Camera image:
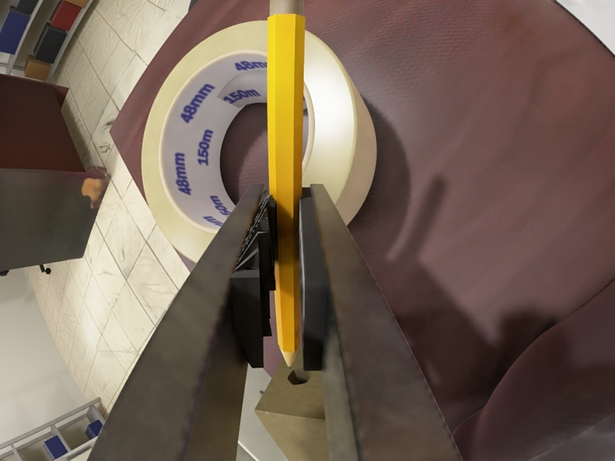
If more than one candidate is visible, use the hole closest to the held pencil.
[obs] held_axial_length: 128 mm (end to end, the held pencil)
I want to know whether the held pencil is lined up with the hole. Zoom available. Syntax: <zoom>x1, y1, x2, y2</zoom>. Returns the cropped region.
<zoom>240, 300, 350, 410</zoom>
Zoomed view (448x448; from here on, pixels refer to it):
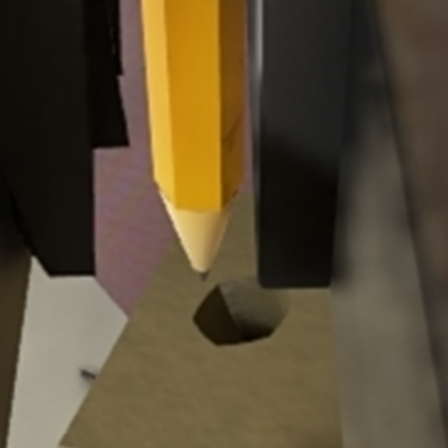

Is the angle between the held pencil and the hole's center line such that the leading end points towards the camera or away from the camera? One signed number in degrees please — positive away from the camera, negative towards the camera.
17.2

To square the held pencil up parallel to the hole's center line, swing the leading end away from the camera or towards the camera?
Towards

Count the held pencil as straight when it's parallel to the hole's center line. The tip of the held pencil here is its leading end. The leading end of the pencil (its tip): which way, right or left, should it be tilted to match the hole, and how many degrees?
Right, 11.4°

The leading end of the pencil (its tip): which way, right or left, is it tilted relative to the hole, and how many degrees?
Left, 11.4°
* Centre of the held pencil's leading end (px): (203, 279)
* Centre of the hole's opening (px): (242, 309)
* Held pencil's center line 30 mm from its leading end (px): (196, 85)
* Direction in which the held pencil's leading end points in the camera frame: [-0.02, 0.86, 0.51]
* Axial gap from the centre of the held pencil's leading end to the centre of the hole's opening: 6 mm
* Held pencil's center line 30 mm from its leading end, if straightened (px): (103, 44)
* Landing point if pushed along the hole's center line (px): (219, 315)
